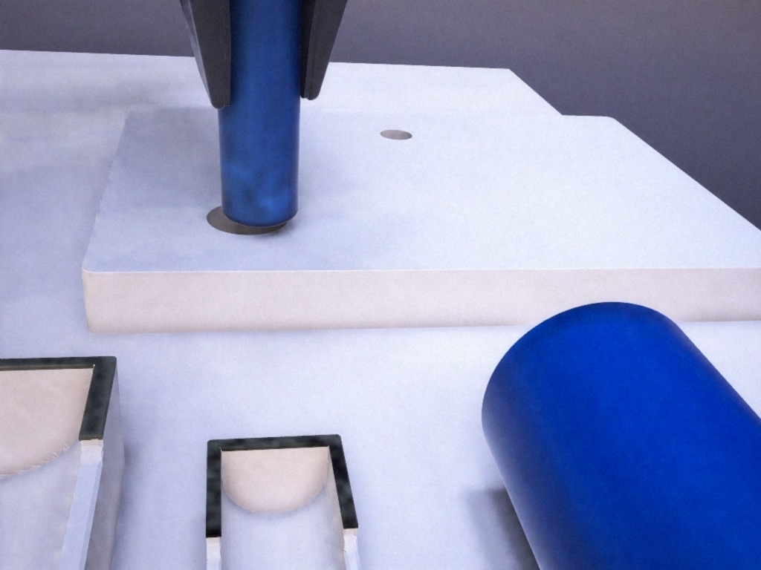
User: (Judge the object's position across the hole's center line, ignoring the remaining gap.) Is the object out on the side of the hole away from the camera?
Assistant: No
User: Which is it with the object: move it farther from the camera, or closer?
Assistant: Move it farther from the camera, 3.9 mm.
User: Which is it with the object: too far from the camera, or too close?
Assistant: Too close to the camera, 3.9 mm.
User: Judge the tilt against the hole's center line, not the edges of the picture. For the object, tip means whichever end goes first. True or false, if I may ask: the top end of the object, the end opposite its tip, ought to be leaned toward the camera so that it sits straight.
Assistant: False
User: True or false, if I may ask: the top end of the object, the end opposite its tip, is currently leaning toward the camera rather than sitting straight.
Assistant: True
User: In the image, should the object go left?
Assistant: Yes
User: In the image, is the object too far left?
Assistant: No
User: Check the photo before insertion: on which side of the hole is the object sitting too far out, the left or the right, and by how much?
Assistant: The right, 2.7 mm
